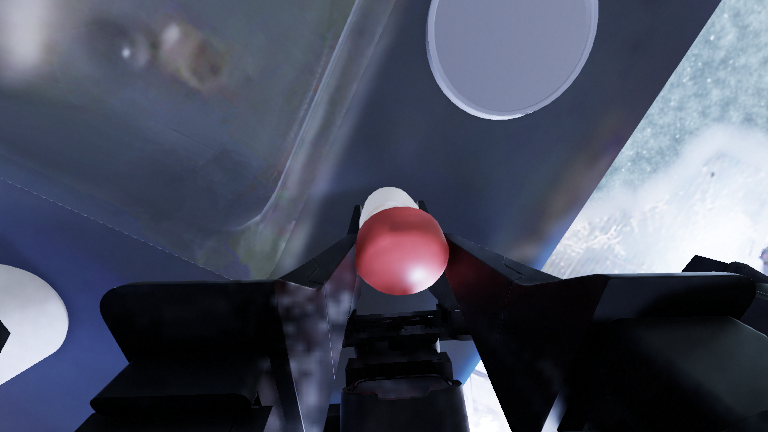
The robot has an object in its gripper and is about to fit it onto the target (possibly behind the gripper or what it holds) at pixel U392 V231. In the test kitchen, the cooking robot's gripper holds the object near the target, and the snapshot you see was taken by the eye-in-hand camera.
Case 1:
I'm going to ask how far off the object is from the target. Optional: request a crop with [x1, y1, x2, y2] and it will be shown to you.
[320, 180, 450, 310]
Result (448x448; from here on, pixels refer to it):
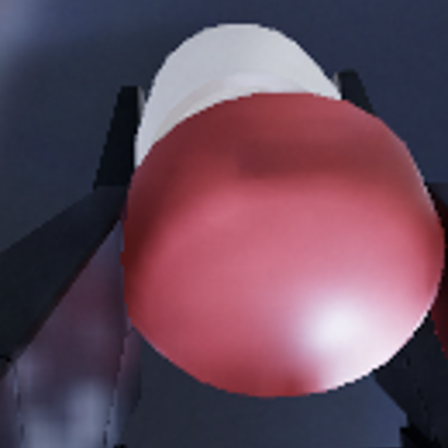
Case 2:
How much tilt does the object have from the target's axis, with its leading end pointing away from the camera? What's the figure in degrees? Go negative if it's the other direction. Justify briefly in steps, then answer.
If it were straight, the object would be seen about 19° from end-on
It's seen about 41° from end-on
Its back end leans 41 - 19 = 22° away from the camera, so its leading end points towards the camera
So: -22
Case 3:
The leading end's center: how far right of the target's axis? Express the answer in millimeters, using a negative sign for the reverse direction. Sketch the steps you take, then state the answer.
Leading end at (273, 218), target at (250, 177)
Gap along the axis ≈ 16.8 mm
Pushed straight on, it lands at (265, 185)
Its miss has a component of 13.2 px right
Scale that way ≈ 6.19 px/mm
Offset = 13.2 / 6.19 = 2.1 mm
So: 2.1
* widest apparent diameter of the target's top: 212 px
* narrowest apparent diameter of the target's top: 200 px
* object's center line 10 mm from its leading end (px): (281, 268)
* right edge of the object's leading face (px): (422, 192)
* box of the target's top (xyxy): [146, 74, 353, 275]
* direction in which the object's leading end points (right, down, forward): [-0.04, -0.55, 0.83]
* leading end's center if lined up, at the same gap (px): (256, 209)
